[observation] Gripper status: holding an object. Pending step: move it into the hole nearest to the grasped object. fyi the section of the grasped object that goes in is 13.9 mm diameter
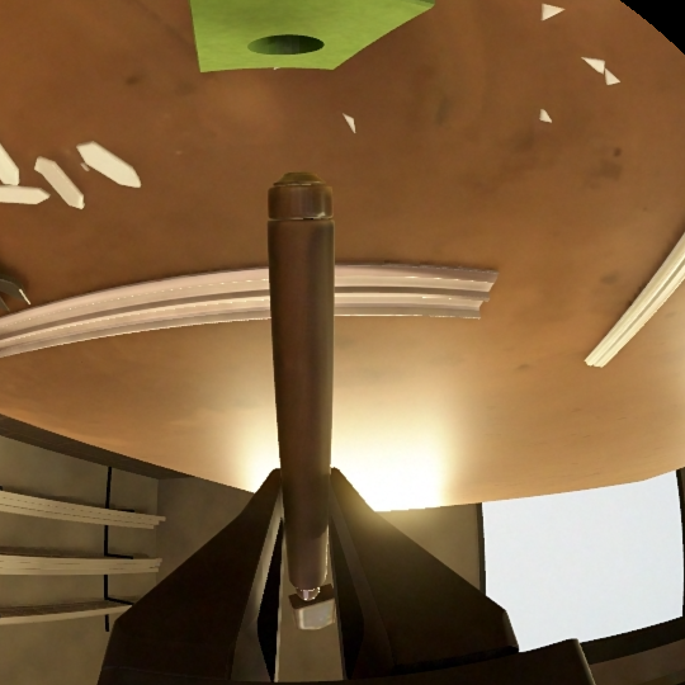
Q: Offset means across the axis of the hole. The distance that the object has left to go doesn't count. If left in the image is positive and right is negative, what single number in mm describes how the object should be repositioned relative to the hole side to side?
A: +2.1 mm
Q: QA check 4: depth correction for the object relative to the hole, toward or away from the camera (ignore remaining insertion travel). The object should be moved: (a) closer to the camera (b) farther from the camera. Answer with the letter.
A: b
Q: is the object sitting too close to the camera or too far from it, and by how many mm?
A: too close to the camera, 3.8 mm
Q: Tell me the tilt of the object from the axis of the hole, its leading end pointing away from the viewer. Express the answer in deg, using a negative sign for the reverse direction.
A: 6.5
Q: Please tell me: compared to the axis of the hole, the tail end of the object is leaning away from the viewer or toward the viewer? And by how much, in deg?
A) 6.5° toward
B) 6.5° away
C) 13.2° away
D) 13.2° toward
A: A
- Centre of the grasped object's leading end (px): (299, 172)
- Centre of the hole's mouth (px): (285, 45)
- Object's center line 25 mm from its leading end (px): (301, 285)
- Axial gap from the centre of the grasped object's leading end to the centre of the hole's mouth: 30.4 mm
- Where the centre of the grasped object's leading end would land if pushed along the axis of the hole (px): (296, 40)
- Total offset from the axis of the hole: 4.4 mm
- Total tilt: 6.5°
